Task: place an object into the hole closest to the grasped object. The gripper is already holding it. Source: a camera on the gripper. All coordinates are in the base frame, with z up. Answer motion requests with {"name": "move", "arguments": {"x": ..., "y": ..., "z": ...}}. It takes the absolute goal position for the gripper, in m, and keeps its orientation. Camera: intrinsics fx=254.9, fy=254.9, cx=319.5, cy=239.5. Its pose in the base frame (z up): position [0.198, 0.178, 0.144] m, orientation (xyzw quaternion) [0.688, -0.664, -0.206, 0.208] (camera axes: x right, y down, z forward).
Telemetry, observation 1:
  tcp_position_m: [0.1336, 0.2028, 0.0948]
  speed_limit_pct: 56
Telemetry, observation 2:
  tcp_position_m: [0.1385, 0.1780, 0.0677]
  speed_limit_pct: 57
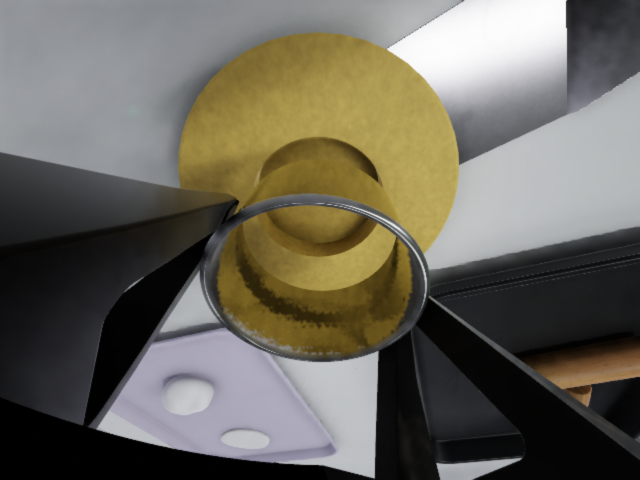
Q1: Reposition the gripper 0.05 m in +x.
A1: {"name": "move", "arguments": {"x": 0.1885, "y": 0.1780, "z": 0.0677}}

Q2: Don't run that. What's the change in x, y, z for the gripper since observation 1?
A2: [0.0049, -0.0248, -0.0271]
